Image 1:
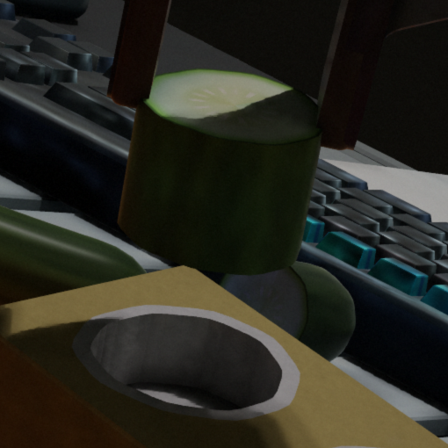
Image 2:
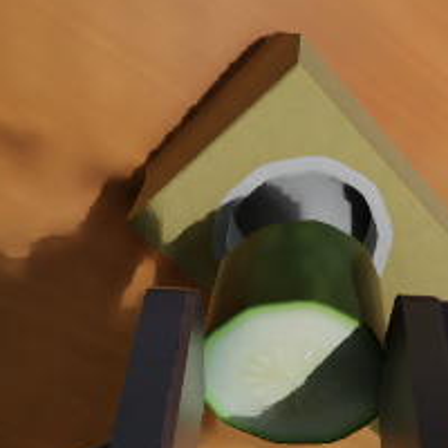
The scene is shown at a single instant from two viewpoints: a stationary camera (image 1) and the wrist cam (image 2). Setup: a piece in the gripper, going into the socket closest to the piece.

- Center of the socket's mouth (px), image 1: (188, 359)
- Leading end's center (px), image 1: (211, 232)
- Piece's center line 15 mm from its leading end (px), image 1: (226, 149)
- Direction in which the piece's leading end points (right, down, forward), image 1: [-0.15, 0.88, 0.45]
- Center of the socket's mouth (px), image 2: (302, 241)
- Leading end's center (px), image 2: (298, 294)
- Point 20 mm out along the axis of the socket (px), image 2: (300, 297)
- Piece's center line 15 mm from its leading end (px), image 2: (294, 347)
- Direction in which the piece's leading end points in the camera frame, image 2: [0.08, -0.61, 0.79]
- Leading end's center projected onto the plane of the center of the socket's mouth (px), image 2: (300, 230)
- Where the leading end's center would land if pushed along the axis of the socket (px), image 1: (186, 352)
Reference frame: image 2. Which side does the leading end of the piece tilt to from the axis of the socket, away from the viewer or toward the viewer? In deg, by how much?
1.0° away
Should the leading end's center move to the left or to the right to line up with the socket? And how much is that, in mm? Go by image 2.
0 mm
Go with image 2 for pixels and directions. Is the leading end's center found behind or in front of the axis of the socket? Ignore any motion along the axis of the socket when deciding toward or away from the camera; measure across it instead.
In front
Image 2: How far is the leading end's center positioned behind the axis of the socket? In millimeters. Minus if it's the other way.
-3
